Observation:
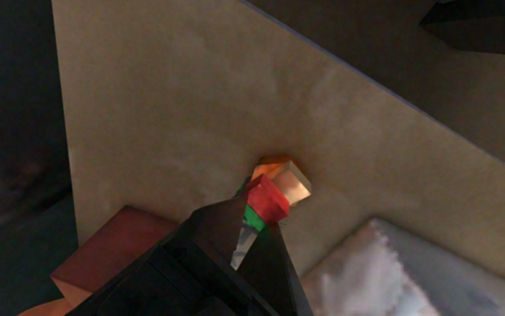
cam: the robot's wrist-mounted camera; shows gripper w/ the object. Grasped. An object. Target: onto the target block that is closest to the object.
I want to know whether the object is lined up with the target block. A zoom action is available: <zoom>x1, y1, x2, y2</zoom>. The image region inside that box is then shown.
<zoom>230, 100, 390, 260</zoom>
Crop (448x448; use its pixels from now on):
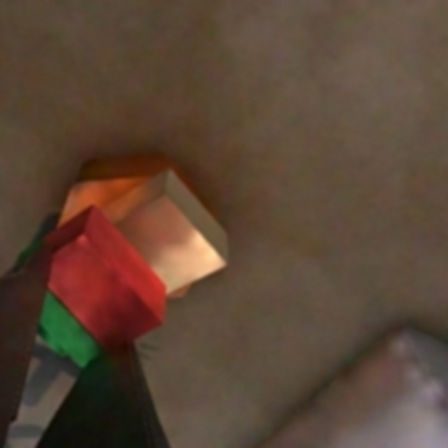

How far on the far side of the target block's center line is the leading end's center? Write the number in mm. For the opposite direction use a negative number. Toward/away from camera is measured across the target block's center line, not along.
-8.3

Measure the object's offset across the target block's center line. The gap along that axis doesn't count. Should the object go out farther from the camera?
Yes

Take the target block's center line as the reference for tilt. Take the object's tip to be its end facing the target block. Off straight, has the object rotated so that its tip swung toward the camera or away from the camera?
Away from the camera

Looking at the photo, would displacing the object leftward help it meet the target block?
No
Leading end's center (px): [92, 268]
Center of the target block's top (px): [117, 272]
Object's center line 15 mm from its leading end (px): [82, 302]
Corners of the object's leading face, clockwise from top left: [19, 252], [94, 201], [168, 286], [90, 329]
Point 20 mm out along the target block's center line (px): [105, 321]
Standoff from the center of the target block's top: 10.5 mm
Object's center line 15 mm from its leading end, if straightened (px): [80, 307]
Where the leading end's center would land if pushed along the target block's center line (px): [99, 245]
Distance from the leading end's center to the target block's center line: 11.0 mm
